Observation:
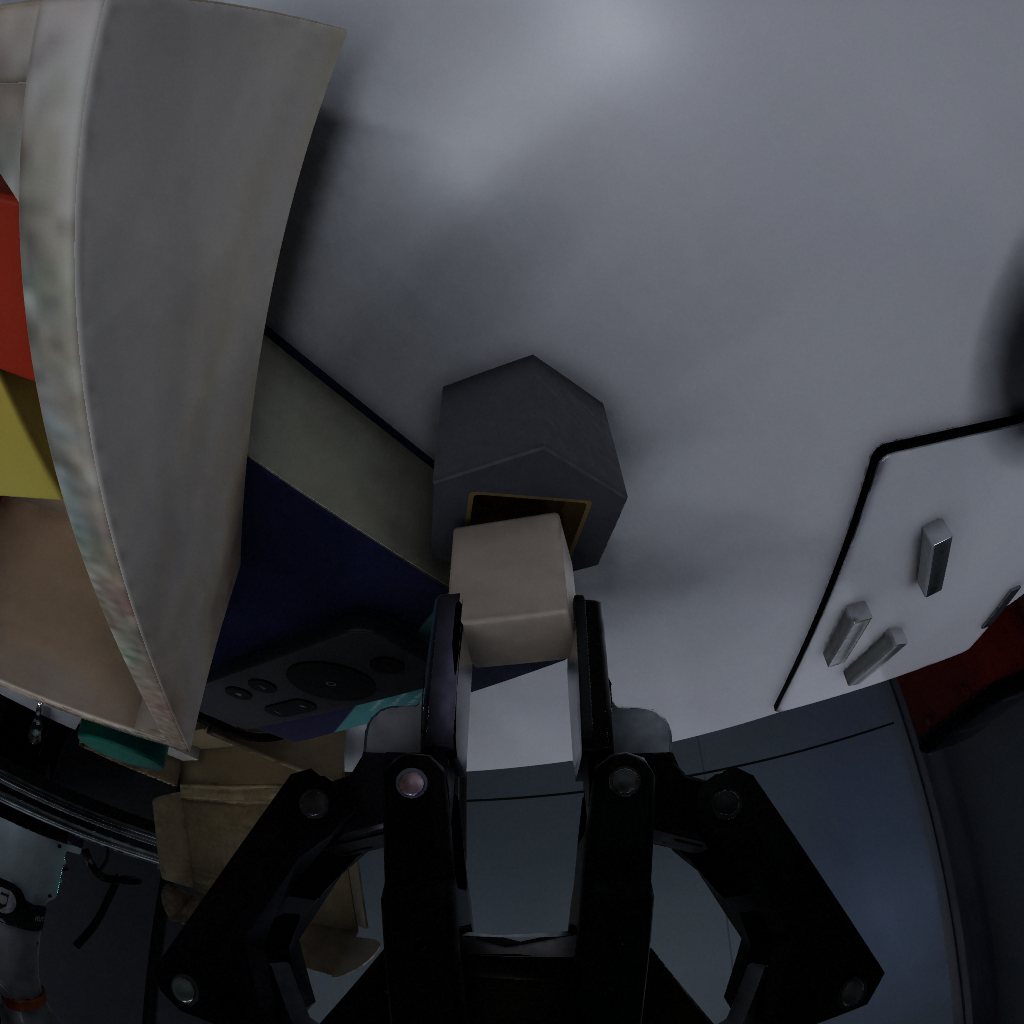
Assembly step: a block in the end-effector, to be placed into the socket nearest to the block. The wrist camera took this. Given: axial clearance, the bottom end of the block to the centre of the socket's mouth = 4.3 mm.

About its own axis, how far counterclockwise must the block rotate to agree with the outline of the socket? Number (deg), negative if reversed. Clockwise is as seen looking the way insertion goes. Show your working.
Across its leading end, its midline runs from [465, 553] to [566, 538]
Matched to the socket, that would run from [463, 540] to [565, 551]
So it's rolled about 23° counterclockwise
Answer: -23
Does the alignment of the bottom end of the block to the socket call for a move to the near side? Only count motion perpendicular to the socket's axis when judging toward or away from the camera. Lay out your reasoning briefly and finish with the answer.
Leading end at [515, 545], socket at [523, 528]
Gap along the axis ≈ 4.3 mm
Pushed straight in, it lands at [514, 533]
Its miss has a component of 3.9 px to the far side
Scale that way ≈ 2.44 px/mm
Offset = 3.9 / 2.44 = 1.6 mm
Answer: yes
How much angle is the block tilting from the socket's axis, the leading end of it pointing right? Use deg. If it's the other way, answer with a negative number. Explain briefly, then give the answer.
Leading end at [515, 545]
20 mm back along its center line: [513, 611]
If it were straight, that would be at [518, 611]
The difference has a component of 4.5 px left
At about 4.22 px/mm, that's 4.5 / 4.22 = 1.1 mm
Its tail end leans asin(1.1 / 20) = 3° that way, so its leading end points right
Answer: 3
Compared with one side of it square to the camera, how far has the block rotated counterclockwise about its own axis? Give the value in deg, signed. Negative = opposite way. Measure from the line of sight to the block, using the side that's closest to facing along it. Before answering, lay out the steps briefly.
Across its leading end, its midline runs from [465, 553] to [566, 538]
Square to the camera, that would run from [463, 544] to [566, 546]
So it's rolled about 15° counterclockwise
Answer: 15
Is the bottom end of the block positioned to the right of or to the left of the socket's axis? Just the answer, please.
left
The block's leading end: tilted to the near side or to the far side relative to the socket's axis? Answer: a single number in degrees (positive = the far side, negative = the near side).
1
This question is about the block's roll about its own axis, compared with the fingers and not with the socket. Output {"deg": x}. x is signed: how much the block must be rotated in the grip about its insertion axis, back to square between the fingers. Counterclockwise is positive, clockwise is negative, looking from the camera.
{"deg": -13}
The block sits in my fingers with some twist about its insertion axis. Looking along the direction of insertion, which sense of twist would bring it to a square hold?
Clockwise
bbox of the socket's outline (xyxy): [465, 494, 587, 558]
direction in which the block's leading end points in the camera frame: [0.02, -0.73, 0.68]
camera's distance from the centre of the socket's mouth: 14.0 cm
